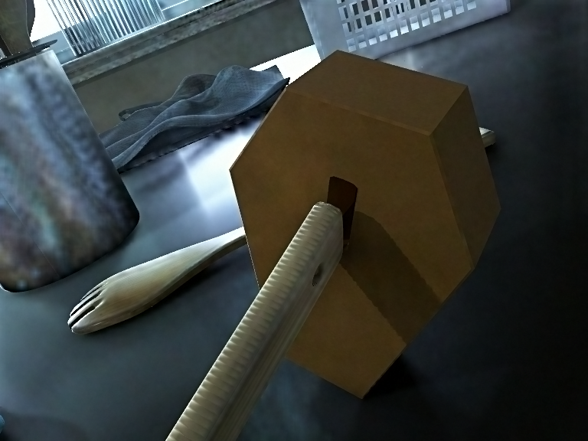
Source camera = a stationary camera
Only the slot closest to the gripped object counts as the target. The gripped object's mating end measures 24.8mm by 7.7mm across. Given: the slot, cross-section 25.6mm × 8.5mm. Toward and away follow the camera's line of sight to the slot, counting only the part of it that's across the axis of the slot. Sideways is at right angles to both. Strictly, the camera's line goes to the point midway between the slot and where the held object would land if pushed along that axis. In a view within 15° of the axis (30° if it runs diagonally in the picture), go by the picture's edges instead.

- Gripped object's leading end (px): (333, 225)
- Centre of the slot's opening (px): (339, 215)
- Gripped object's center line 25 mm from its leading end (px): (289, 294)
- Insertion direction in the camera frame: [0.51, -0.55, 0.67]
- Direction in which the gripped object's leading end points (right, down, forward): [0.50, -0.72, 0.48]
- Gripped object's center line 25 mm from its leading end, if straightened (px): (288, 280)
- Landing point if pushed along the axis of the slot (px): (337, 220)
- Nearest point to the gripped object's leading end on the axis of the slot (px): (334, 220)
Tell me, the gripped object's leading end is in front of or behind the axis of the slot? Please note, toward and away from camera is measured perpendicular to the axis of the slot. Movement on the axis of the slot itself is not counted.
Behind
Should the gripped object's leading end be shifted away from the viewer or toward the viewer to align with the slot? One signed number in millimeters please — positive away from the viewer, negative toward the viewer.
-2
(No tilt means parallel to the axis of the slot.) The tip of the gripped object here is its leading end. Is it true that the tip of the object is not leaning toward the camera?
No
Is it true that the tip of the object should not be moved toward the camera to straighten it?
Yes
